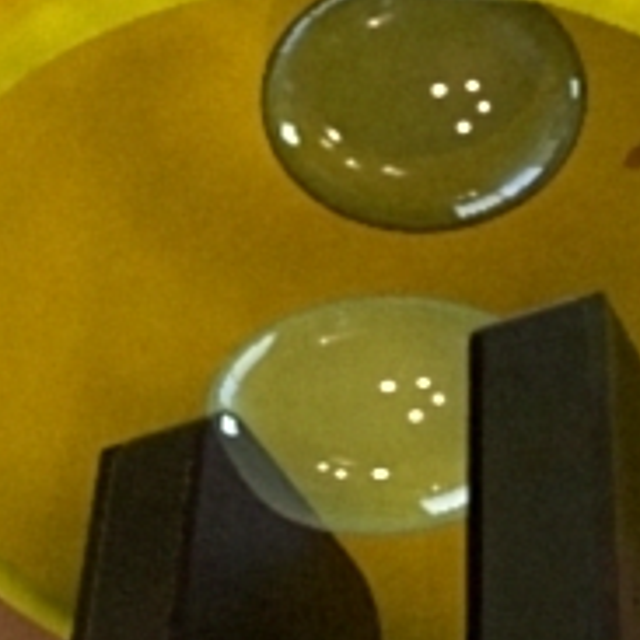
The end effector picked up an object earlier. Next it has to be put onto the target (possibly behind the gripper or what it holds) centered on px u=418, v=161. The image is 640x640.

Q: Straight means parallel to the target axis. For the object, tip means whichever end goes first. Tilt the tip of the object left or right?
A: Right

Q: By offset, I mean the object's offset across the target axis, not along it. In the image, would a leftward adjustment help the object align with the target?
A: No

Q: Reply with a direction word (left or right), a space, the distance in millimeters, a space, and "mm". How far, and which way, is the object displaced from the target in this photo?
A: left 1 mm

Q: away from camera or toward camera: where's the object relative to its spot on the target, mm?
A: away from camera, 4 mm

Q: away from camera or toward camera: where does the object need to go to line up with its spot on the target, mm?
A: toward camera, 4 mm

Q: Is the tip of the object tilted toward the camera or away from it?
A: toward

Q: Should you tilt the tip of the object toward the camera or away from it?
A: away
